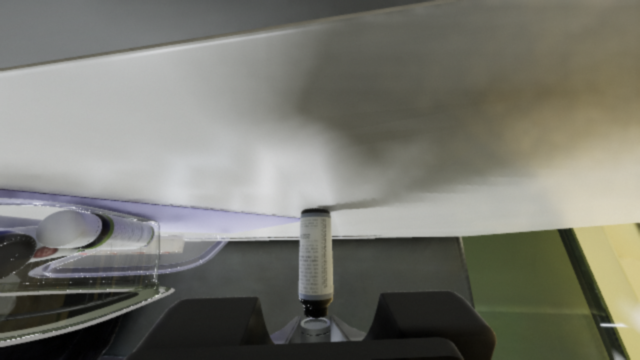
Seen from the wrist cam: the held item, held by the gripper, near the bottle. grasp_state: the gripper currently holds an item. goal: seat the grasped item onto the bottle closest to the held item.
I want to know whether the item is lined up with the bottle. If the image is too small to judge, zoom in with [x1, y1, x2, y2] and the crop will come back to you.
[270, 260, 370, 360]
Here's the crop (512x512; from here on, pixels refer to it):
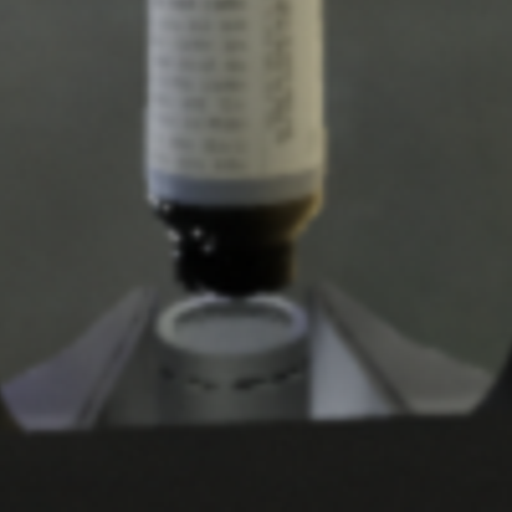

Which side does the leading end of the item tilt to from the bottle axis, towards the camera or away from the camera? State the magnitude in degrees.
towards, 1 degree

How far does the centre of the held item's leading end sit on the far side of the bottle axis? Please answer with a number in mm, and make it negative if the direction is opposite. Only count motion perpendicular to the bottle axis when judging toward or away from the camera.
6.3

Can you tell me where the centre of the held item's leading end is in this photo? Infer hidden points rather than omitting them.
(233, 321)

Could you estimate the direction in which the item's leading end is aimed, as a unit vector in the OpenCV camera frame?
[-0.01, -0.95, 0.31]

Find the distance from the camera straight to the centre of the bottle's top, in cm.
15.9 cm

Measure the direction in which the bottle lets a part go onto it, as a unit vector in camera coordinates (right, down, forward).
[-0.01, -0.95, 0.32]

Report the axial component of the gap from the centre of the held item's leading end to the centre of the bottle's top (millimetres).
7.0 mm

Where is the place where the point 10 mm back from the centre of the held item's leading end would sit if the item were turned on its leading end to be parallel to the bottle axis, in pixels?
(233, 410)

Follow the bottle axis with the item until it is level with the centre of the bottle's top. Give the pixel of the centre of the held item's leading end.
(232, 261)

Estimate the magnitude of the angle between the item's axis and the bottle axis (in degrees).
1 degree
